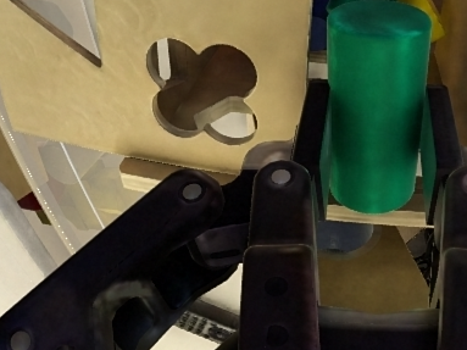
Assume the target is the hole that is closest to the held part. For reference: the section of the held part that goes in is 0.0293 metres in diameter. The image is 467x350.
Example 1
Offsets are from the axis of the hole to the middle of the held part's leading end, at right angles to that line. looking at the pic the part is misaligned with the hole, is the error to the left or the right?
to the right
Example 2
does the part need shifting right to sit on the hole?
no
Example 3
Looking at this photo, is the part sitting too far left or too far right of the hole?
It's sitting too far right.
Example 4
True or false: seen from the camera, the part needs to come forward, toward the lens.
False
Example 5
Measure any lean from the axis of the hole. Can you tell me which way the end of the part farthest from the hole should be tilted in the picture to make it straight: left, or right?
Right
